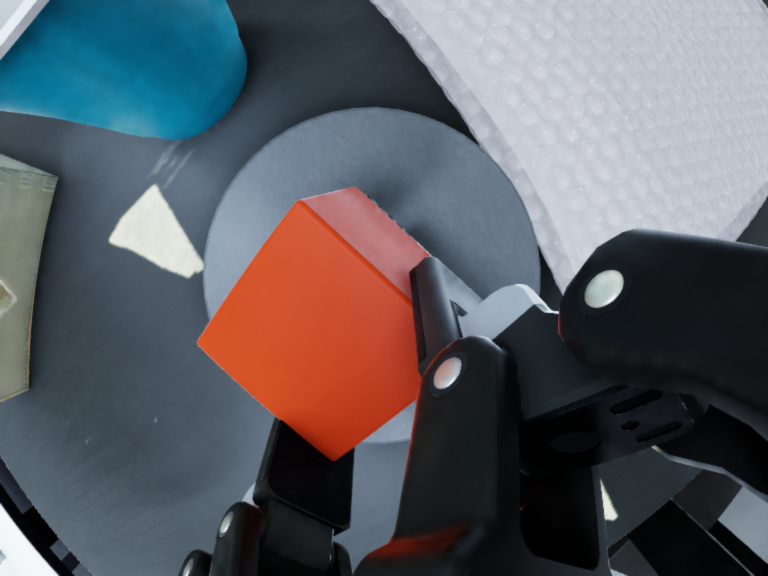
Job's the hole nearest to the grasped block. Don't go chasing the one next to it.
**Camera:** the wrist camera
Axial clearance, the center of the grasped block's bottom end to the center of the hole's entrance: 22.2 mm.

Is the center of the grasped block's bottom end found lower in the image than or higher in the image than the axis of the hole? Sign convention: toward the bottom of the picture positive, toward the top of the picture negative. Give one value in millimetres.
0
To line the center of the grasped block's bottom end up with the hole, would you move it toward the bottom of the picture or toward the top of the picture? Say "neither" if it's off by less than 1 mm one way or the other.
neither
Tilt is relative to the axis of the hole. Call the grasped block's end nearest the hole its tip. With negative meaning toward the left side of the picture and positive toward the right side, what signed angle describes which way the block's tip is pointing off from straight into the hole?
+9°
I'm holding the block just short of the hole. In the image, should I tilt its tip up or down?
Down
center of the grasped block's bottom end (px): (362, 287)
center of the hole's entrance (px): (368, 281)
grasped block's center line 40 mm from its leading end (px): (320, 344)
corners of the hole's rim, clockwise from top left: (366, 193), (456, 280), (370, 367), (282, 283)
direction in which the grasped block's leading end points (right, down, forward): [0.17, -0.31, 0.94]
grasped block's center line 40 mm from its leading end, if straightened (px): (349, 306)
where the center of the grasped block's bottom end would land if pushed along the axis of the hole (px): (366, 281)
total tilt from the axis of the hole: 15 degrees
